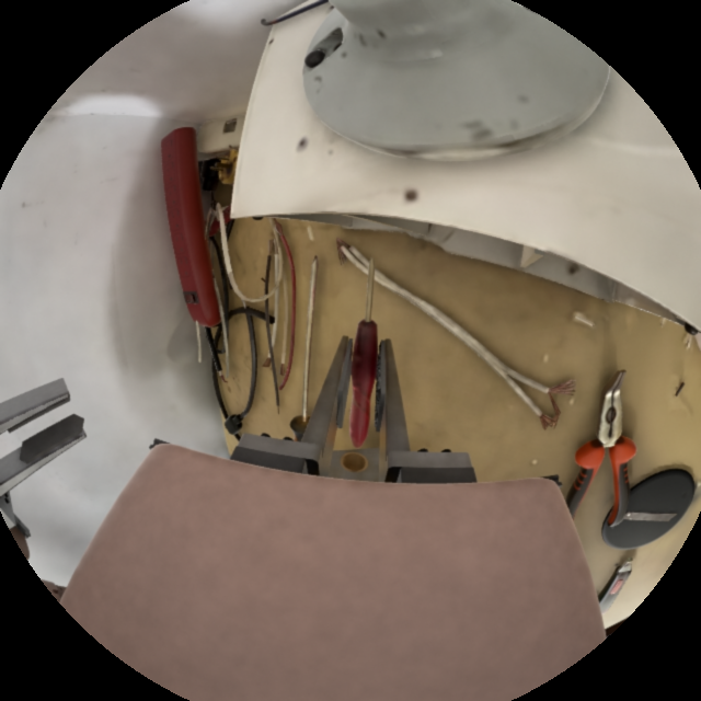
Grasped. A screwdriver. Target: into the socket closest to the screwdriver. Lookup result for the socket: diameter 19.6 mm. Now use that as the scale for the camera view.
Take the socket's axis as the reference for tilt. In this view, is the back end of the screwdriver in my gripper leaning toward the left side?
Yes

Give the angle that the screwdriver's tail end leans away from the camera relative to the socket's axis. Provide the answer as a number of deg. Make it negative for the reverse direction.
-10

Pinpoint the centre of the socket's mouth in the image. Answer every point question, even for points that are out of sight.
(354, 461)

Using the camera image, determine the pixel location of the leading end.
(357, 446)

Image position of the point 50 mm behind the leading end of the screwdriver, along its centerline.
(361, 401)

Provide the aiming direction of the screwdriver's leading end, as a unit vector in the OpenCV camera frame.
[-0.03, 0.85, 0.53]

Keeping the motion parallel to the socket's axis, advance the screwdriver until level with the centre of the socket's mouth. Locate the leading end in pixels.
(354, 461)

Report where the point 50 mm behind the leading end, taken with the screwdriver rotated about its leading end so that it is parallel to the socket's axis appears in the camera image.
(367, 394)

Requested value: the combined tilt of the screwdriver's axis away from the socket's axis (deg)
10°
